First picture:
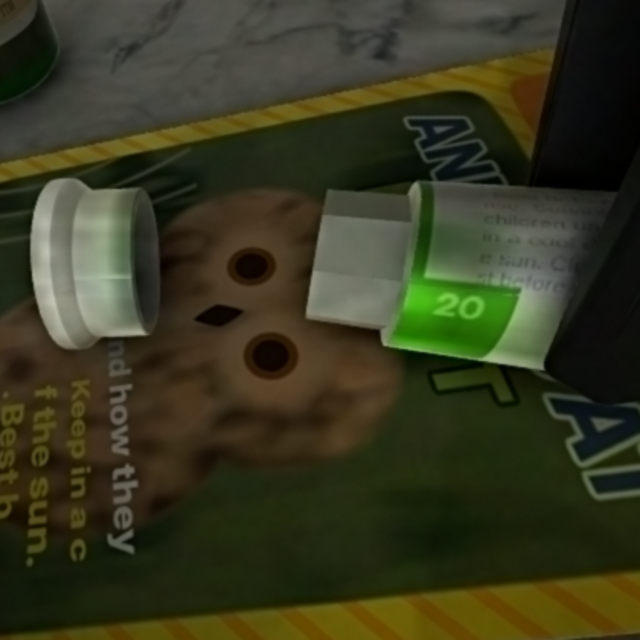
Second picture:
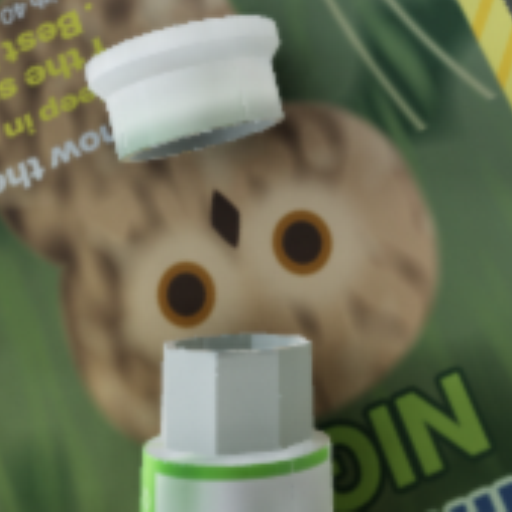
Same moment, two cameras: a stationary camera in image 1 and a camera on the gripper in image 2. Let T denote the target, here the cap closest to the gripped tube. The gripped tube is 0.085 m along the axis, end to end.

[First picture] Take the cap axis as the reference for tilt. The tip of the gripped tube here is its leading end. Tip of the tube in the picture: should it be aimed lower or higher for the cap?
lower

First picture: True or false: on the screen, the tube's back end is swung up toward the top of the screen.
False

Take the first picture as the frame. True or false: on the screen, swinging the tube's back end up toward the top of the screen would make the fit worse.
False

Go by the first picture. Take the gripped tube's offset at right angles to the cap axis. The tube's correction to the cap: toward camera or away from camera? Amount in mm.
Away from camera, 2 mm.

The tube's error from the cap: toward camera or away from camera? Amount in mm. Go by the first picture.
Toward camera, 2 mm.

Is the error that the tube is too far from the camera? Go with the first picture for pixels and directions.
No

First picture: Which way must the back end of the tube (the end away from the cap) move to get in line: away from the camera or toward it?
Away from the camera

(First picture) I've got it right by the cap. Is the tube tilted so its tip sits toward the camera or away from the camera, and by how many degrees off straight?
Tip away from the camera, 10°

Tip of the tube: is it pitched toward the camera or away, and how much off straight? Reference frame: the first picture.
Away, 10°
